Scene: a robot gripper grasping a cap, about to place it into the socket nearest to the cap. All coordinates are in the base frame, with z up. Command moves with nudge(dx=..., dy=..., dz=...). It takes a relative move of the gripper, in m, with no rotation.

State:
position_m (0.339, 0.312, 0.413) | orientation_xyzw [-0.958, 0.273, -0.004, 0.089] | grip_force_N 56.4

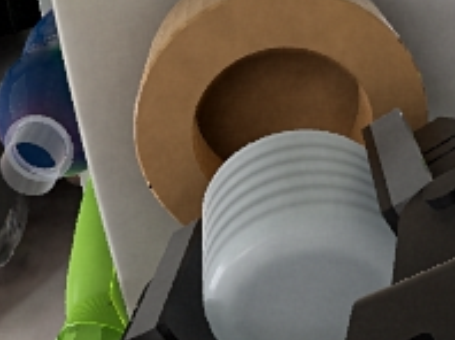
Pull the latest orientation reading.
[-0.958, 0.273, -0.004, 0.089]
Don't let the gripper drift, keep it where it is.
nudge(dx=0.000, dy=0.000, dz=0.000)
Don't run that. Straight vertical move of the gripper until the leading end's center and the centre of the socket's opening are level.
nudge(dx=0.000, dy=0.000, dz=-0.015)
